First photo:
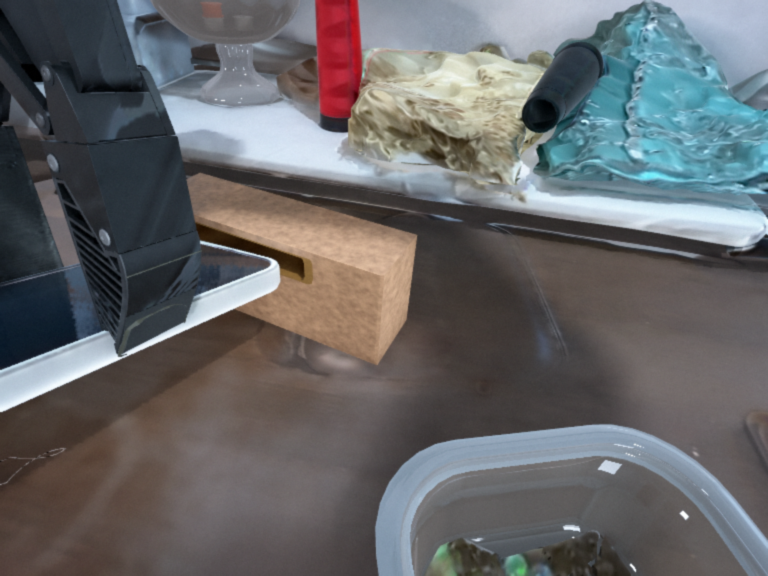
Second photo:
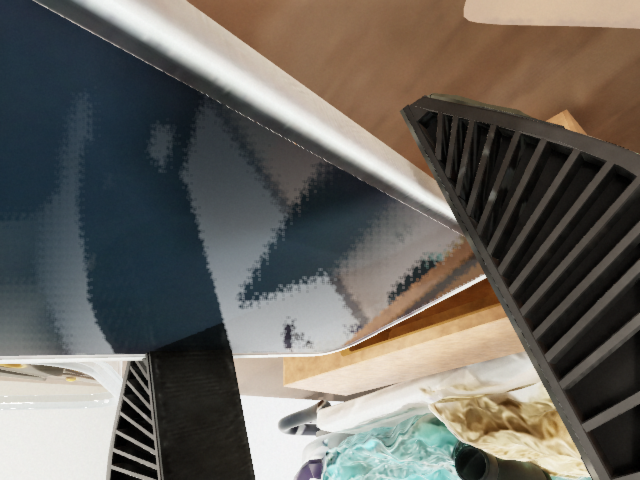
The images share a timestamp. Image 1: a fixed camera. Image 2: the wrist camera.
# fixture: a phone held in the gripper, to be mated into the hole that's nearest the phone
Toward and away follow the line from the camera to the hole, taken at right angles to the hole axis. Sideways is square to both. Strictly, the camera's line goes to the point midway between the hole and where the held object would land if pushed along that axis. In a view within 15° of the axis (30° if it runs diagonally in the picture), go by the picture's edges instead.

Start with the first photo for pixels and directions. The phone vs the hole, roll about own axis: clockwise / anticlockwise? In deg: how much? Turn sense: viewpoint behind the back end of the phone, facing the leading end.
9° anticlockwise
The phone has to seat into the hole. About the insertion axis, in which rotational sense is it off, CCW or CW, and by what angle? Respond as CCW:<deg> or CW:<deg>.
CCW:9
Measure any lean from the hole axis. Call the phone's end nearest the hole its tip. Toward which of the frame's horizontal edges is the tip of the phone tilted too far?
Toward the bottom edge
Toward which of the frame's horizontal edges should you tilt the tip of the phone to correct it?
Toward the top edge
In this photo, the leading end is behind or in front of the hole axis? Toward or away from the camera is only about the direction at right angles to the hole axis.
In front
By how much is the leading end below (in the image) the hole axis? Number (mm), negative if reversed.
3.2
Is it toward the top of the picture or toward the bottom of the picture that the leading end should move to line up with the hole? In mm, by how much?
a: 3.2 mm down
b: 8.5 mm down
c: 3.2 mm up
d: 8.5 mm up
c
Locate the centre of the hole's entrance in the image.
(238,248)
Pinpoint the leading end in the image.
(235,257)
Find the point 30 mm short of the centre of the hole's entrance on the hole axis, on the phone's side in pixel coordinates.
(197,277)
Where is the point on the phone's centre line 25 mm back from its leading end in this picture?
(194,271)
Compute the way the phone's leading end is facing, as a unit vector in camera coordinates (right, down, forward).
[0.52, -0.32, 0.79]
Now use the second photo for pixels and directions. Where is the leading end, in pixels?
(412,299)
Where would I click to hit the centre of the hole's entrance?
(430,305)
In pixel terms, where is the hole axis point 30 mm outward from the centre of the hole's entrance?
(375,284)
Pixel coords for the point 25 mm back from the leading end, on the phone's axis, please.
(377,293)
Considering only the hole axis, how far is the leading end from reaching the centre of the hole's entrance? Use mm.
6.1 mm
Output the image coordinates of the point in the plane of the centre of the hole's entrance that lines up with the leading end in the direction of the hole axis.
(422,303)
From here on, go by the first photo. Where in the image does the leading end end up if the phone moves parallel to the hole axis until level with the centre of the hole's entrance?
(243,252)
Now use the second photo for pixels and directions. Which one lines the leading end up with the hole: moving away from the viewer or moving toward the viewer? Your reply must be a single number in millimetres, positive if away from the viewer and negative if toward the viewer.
-3.3
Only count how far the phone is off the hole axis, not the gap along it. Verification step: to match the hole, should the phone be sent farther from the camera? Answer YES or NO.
NO
